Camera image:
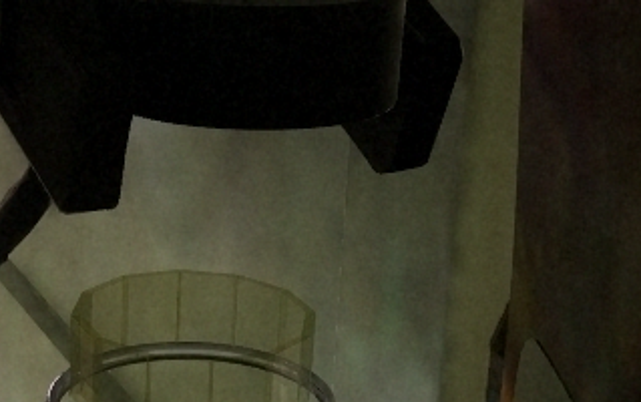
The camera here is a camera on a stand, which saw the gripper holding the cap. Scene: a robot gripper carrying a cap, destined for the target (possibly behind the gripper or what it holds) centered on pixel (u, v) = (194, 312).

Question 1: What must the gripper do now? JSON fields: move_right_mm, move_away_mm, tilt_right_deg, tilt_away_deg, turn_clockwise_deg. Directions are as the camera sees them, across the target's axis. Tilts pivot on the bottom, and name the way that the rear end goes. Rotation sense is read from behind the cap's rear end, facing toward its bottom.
{"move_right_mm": -6.2, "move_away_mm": -0.1, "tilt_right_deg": 1, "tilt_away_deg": -3, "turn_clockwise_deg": 0}

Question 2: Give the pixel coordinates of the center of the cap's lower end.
(249, 98)

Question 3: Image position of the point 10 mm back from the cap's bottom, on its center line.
(251, 21)

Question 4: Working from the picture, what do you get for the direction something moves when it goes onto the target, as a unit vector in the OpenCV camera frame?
[-0.07, 0.91, 0.42]

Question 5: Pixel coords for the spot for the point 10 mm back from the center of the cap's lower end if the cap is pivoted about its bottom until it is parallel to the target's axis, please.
(252, 22)

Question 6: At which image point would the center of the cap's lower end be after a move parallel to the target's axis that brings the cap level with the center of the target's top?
(240, 314)
